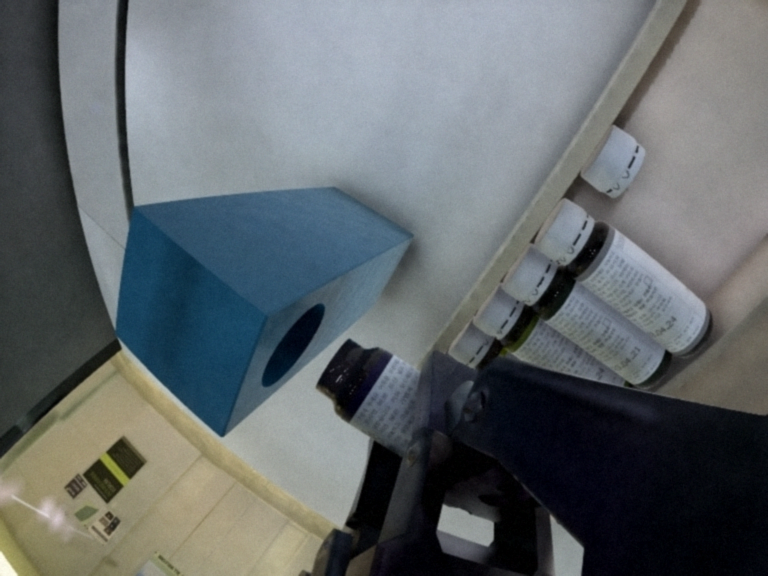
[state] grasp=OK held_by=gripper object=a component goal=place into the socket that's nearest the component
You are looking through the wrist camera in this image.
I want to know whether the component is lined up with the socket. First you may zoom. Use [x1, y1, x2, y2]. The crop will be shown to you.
[180, 290, 430, 540]
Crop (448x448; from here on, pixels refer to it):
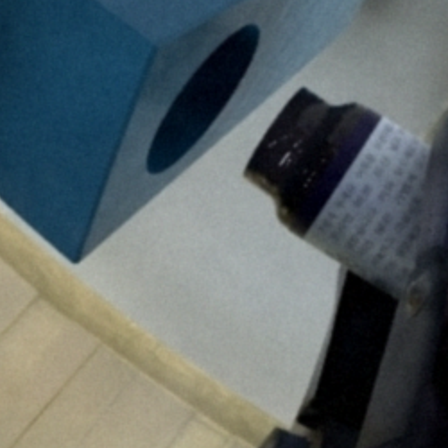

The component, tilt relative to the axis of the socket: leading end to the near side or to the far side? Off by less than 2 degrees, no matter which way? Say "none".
none

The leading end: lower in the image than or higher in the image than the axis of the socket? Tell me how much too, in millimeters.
higher, 2 mm

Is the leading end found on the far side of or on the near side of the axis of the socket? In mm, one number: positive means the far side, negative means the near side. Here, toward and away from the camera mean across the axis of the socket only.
+10

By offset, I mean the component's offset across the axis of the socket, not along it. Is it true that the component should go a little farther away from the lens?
No

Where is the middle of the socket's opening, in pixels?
(205, 100)

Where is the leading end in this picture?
(274, 132)

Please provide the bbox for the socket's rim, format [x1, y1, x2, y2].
[146, 23, 259, 174]

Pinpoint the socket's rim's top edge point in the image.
(258, 27)

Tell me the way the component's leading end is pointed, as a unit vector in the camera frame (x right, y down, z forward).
[-0.84, -0.53, 0.11]

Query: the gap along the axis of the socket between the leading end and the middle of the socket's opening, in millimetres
10 mm

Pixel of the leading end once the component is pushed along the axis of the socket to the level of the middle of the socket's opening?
(224, 97)

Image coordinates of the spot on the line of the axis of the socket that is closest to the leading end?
(258, 139)

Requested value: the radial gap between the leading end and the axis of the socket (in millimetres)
10 mm
